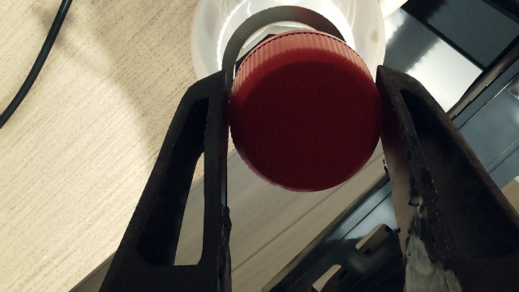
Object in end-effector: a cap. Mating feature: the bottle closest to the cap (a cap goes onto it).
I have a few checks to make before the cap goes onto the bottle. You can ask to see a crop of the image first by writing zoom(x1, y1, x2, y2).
zoom(220, 0, 470, 250)
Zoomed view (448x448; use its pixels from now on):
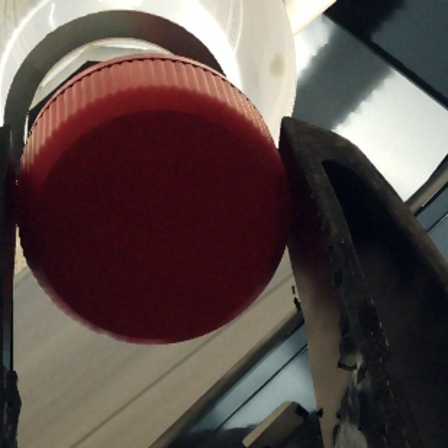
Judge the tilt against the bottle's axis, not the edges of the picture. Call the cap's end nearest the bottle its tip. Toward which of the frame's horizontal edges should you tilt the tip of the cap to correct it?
Toward the bottom edge
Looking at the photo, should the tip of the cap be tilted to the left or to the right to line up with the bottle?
To the right.
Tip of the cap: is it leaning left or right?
Left.
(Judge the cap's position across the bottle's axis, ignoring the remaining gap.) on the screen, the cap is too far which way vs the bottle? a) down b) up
a
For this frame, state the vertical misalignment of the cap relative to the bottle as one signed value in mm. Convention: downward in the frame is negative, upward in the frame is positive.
-1.1 mm
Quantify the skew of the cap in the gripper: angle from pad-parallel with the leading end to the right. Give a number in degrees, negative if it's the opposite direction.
1
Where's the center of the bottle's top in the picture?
[118, 156]
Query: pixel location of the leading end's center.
[146, 179]
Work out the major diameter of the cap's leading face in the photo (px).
254
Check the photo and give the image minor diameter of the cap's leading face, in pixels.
240
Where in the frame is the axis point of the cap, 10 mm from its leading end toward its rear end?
[151, 207]
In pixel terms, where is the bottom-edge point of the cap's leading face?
[143, 294]
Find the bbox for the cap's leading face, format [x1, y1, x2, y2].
[21, 53, 273, 293]
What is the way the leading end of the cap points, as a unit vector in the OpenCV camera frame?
[0.01, -0.39, 0.92]
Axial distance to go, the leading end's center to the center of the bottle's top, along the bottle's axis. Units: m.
Can't tell exactly when looking along the axis: about 0.0000 to 0.0090 m. A look from the side would settle it.
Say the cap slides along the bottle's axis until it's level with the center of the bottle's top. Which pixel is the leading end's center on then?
[145, 165]
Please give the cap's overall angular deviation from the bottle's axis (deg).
4
